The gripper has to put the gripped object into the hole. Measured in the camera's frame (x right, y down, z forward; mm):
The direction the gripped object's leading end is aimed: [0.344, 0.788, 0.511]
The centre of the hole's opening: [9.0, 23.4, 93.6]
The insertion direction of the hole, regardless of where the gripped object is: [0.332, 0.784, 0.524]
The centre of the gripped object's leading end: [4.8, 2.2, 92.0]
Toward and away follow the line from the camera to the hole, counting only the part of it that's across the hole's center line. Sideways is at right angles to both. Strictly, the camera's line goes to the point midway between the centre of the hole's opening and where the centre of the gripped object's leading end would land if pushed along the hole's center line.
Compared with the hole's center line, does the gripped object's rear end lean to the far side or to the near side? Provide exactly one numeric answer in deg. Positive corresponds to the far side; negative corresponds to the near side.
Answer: +1

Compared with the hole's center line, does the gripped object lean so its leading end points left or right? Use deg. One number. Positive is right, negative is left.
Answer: +1

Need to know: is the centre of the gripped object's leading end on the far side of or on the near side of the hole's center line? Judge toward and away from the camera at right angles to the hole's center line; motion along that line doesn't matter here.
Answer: Far side

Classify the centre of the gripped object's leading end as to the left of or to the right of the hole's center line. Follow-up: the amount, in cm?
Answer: 0.42 cm right
